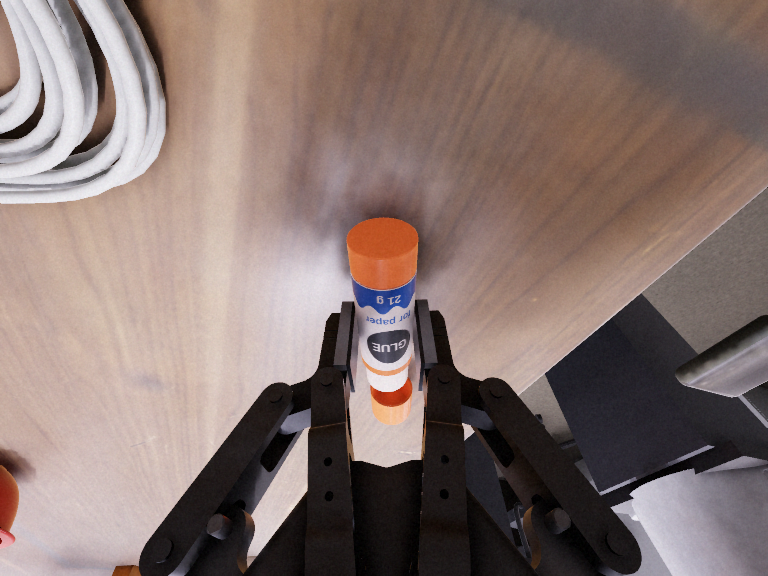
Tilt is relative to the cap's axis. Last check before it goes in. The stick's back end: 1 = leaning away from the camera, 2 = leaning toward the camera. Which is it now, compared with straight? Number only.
2
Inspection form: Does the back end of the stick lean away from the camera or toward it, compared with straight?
The back end leans 3° toward the camera.
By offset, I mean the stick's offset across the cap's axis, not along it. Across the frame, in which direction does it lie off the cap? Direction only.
left
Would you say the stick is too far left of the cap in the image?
Yes
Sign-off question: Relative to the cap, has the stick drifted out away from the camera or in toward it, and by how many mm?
In toward the camera, 4.6 mm
